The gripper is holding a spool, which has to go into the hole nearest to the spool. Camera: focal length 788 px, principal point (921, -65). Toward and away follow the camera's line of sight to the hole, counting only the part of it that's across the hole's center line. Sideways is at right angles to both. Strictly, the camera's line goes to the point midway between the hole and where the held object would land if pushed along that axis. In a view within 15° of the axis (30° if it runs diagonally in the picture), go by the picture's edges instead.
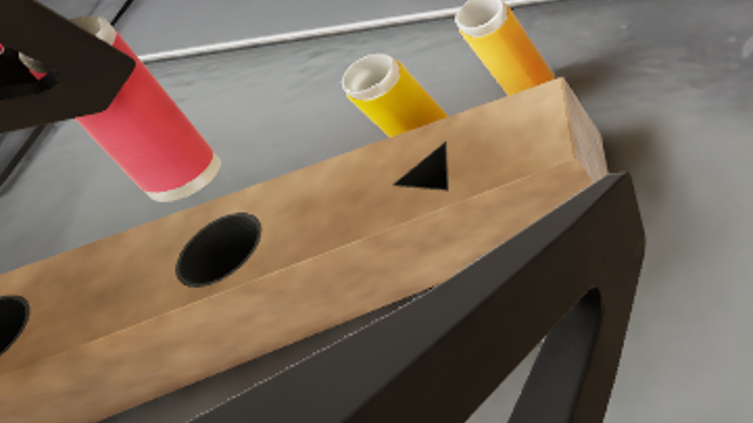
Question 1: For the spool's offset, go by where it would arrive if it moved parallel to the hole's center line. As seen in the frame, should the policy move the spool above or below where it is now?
Below
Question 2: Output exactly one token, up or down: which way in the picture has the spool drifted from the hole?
up
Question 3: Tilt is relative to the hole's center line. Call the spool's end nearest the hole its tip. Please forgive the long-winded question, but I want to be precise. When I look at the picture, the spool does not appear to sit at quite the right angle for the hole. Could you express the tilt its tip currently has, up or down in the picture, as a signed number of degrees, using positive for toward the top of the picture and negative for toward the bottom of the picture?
-10°
